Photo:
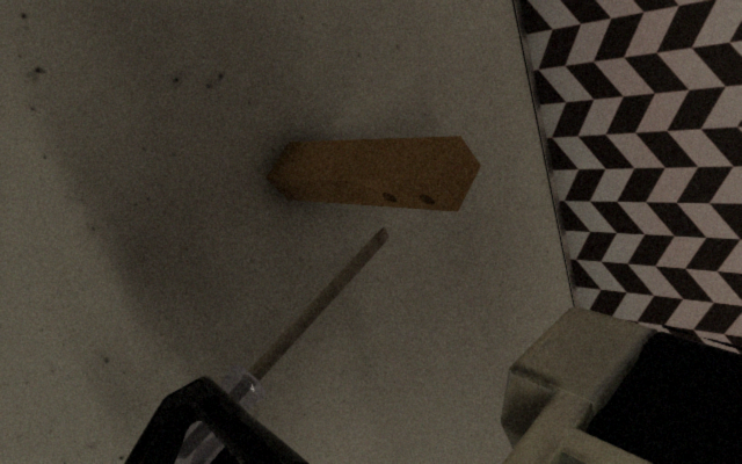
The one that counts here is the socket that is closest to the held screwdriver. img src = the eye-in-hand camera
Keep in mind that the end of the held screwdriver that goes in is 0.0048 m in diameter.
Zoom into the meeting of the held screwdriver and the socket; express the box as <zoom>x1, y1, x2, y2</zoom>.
<zoom>330, 160, 480, 310</zoom>
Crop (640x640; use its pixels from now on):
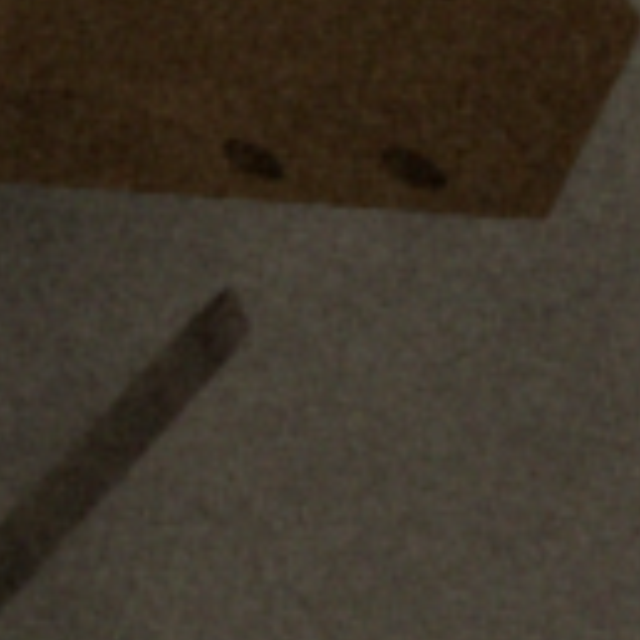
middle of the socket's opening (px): (252, 160)
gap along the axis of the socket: 13.0 mm
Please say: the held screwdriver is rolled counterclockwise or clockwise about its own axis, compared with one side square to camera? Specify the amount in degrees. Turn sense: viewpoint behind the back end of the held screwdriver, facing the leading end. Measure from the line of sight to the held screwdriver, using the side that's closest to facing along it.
Unclear from this view: probably between 66° clockwise and 25° clockwise. I'd look again from closer, or from another side.
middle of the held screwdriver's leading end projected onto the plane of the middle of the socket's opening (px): (307, 182)
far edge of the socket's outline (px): (245, 172)
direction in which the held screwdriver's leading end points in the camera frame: [0.59, -0.62, 0.52]
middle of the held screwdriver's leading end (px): (239, 306)
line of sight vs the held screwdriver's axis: 58°
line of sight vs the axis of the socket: 65°
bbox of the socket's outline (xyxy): [221, 139, 282, 181]
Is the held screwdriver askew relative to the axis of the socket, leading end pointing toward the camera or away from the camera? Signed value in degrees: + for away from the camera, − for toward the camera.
11
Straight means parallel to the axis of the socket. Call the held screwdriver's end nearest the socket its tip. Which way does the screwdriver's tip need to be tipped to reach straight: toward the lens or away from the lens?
Toward the lens, by 11°.
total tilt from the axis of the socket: 16°
